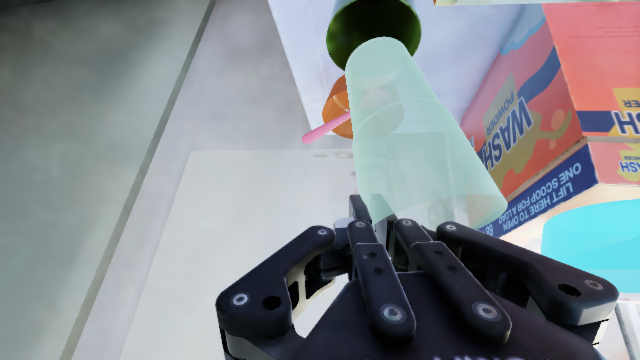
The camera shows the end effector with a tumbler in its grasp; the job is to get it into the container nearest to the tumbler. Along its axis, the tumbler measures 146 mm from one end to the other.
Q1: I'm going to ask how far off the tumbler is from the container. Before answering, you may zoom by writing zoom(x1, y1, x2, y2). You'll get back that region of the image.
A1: zoom(250, 0, 600, 350)
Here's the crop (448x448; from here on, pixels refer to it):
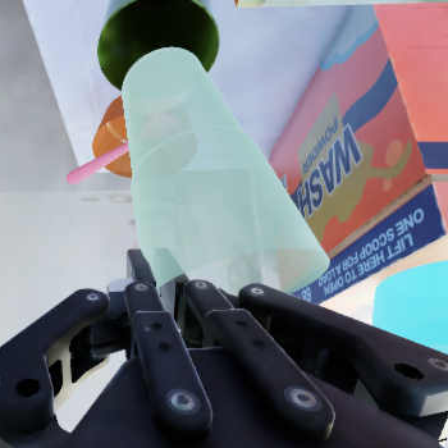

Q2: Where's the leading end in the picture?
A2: [160, 84]

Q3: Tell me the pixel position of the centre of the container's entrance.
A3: [156, 53]

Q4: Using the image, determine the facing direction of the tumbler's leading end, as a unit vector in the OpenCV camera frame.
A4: [-0.12, -0.85, 0.51]

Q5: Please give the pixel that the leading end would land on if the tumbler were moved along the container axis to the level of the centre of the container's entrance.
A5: [161, 69]

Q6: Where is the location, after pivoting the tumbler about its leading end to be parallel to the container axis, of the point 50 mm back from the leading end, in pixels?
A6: [159, 144]

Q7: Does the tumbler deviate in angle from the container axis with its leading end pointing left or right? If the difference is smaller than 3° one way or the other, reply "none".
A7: left

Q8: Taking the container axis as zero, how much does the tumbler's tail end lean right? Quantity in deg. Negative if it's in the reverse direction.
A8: 13

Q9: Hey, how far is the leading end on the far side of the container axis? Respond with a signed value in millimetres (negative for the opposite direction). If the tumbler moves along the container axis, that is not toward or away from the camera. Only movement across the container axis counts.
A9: 12

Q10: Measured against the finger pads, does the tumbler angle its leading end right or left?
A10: left

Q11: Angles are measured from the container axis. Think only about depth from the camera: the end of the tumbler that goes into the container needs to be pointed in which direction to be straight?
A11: Toward the camera

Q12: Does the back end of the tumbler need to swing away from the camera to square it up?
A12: Yes

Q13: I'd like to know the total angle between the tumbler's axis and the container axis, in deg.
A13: 14°
